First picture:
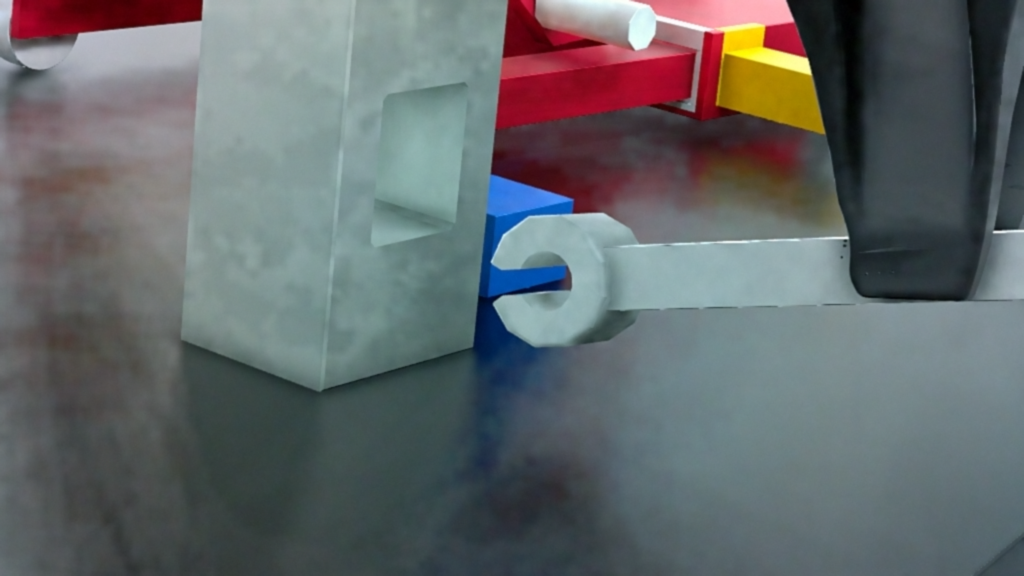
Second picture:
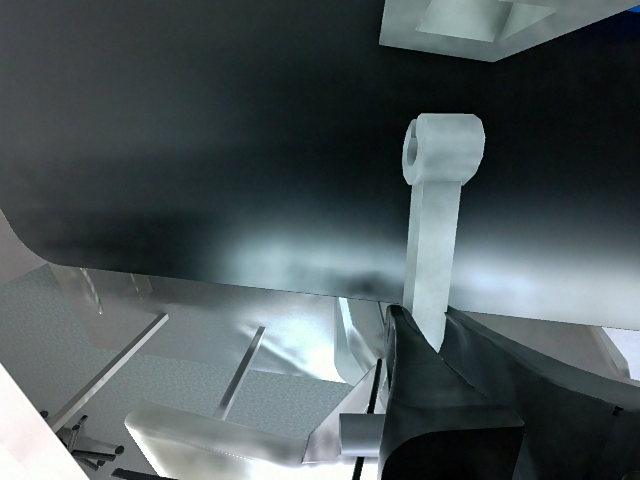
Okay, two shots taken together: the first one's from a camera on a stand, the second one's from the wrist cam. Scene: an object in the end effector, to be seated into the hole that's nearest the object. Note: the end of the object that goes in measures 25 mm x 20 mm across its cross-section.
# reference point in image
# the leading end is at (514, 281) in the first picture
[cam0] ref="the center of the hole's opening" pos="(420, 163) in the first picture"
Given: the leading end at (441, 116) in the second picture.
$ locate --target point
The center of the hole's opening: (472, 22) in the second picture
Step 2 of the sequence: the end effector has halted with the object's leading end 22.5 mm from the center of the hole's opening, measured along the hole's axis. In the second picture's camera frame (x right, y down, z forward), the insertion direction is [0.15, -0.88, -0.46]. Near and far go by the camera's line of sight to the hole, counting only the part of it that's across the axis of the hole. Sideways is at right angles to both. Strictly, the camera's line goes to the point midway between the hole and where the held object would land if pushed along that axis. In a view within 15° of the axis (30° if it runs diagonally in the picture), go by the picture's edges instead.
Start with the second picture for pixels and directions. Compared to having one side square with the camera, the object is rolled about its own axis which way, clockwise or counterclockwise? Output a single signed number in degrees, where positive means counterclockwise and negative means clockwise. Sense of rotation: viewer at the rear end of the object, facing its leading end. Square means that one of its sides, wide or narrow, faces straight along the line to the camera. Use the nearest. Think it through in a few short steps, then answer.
Across its leading end, its midline runs from (414, 116) to (469, 116)
Square to the camera, that would run from (413, 119) to (473, 114)
So it's rolled about 23° clockwise
So: -23
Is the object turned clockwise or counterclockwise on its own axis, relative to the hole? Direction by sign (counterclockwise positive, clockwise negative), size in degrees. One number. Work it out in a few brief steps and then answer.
Across its leading end, its midline runs from (414, 116) to (469, 116)
Matched to the hole, that would run from (413, 117) to (471, 115)
So it's rolled about 8° clockwise
So: -8
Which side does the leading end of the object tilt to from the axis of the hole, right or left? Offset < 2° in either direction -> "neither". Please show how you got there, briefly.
Leading end at (441, 116)
50 mm back along its center line: (429, 249)
If it were straight, that would be at (401, 236)
The difference has a component of 28.9 px right
At about 2.46 px/mm, that's 28.9 / 2.46 = 11.7 mm
Its rear end leans asin(11.7 / 50) = 14° that way, so its leading end points left
So: Left
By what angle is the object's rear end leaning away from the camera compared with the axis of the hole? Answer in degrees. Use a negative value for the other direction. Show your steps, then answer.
If it were straight, the object would be seen about 89° from end-on
It's seen about 77° from end-on
Its rear end leans 89 - 77 = 12° towards the camera, so its leading end points away from the camera
So: -12
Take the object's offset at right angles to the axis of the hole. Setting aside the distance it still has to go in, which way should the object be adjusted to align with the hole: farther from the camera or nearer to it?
Nearer
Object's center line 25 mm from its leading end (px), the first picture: (629, 277)
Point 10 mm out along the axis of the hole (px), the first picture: (459, 175)
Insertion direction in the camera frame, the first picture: [-0.78, -0.25, 0.58]
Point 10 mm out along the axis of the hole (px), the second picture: (457, 66)
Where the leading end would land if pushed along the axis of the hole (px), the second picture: (467, 41)
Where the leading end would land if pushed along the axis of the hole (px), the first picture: (427, 252)
